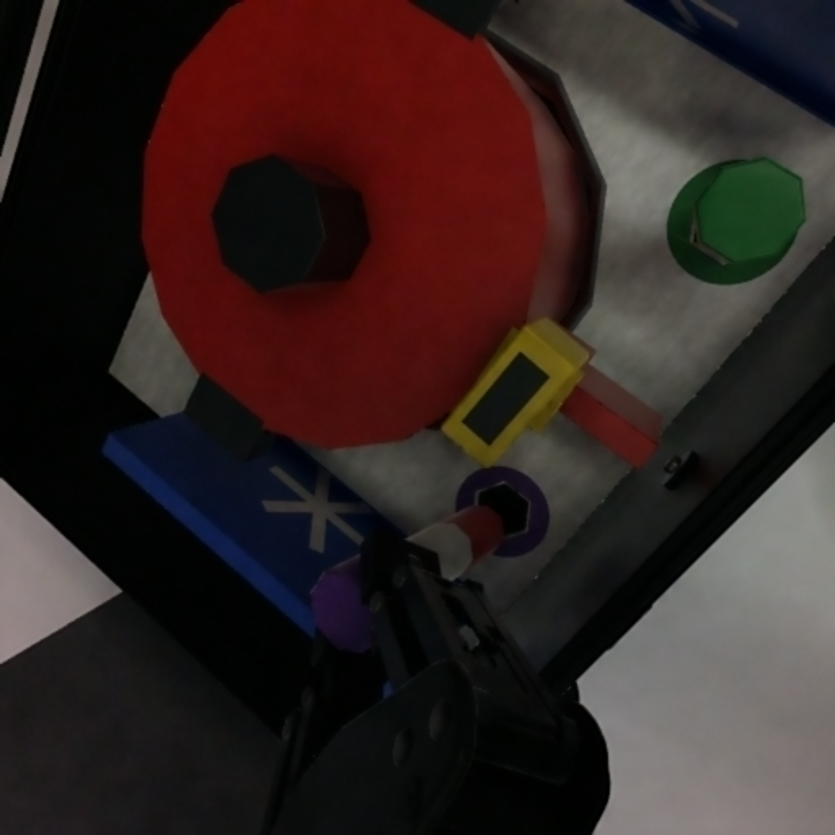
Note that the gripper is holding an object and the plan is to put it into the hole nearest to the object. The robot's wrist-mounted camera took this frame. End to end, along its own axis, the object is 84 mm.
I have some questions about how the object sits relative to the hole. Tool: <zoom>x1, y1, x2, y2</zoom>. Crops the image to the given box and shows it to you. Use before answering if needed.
<zoom>390, 430, 560, 600</zoom>
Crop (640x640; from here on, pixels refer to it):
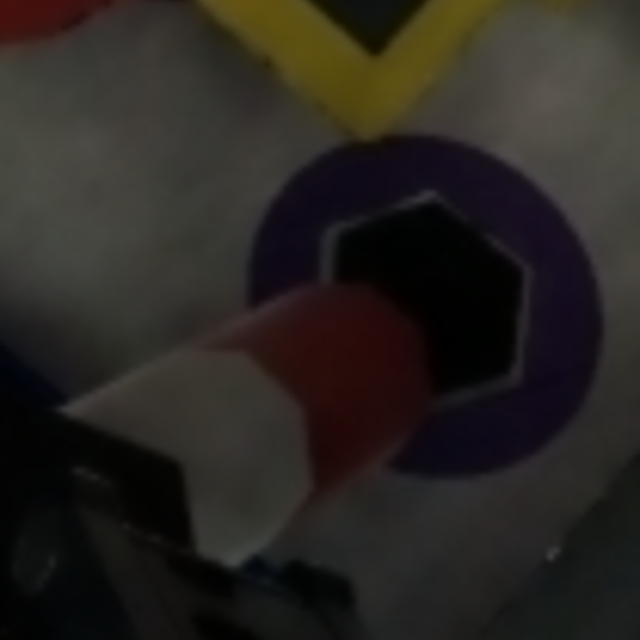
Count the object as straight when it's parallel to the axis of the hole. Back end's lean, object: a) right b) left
b
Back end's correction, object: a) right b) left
a
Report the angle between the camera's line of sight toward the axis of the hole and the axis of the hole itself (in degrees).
25.6 degrees
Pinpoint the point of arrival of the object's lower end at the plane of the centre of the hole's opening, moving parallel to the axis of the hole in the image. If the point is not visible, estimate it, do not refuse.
(396, 337)
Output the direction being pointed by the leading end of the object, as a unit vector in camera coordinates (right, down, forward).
[0.52, -0.11, 0.85]
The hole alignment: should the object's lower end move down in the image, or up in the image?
up
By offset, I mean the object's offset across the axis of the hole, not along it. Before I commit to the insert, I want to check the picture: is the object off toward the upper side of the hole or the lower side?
It's off toward the lower side in the picture.
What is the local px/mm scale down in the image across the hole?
10.4
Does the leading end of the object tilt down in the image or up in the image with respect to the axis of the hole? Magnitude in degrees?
down, 5.2 degrees
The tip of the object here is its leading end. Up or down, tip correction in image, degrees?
Up 5.2°
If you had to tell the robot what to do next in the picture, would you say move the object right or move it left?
I'd say move it right.
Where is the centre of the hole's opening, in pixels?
(420, 309)
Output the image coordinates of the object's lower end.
(390, 345)
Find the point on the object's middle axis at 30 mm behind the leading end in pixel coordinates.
(232, 439)
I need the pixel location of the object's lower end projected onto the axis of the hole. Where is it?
(414, 317)
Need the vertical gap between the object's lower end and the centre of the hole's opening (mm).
2.1 mm
